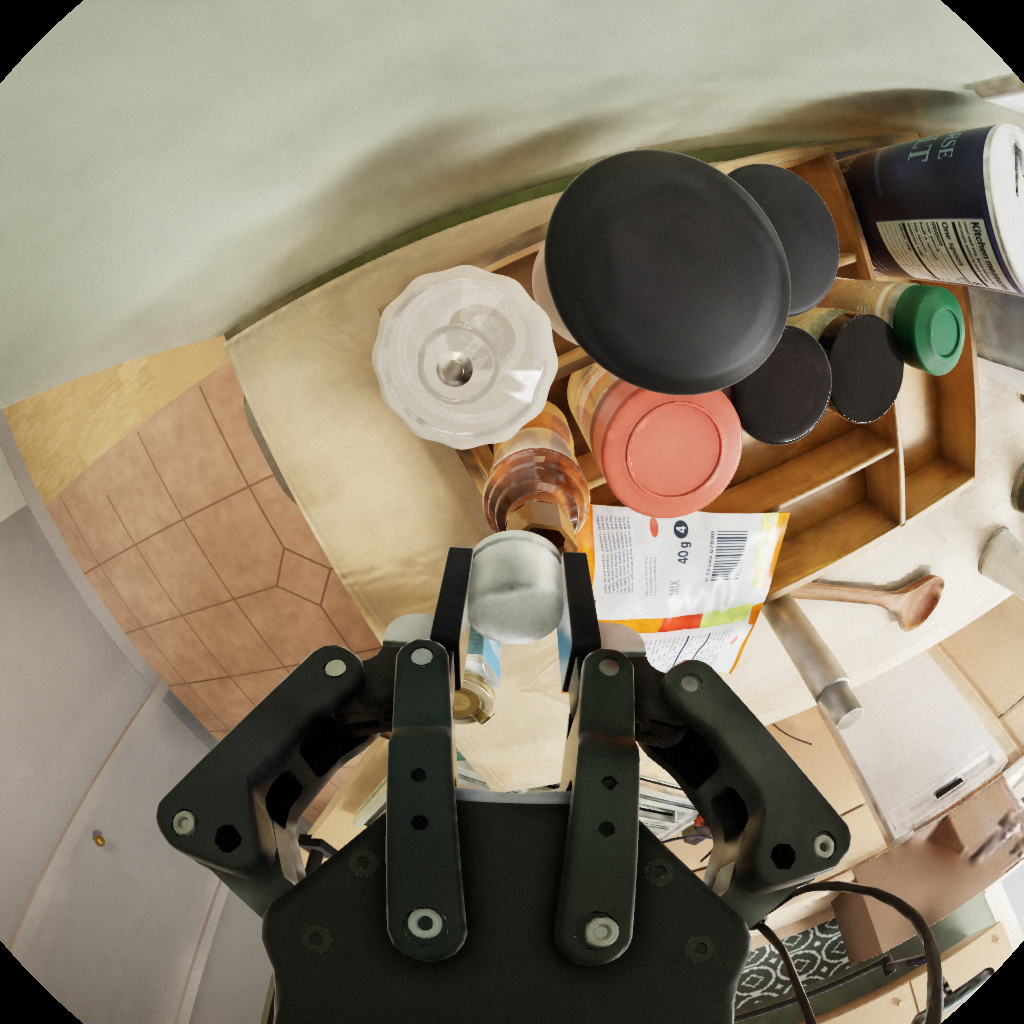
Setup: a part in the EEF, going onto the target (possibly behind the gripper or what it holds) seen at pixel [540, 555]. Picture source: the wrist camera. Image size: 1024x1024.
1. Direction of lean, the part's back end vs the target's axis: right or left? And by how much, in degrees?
0 degrees

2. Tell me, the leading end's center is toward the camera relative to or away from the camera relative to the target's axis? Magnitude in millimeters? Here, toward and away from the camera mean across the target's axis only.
away, 0.4 mm

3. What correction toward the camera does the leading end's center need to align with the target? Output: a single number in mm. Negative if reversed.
0.4

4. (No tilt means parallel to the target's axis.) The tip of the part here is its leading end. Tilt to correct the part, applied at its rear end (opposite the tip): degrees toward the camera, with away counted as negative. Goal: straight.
7°

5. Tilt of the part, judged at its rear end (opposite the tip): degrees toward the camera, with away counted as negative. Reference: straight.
-7°
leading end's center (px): (515, 568)
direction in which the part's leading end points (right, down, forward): [0.01, -0.56, 0.83]
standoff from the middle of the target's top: 6.0 mm
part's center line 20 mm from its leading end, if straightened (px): (514, 608)
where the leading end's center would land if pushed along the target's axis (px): (515, 557)
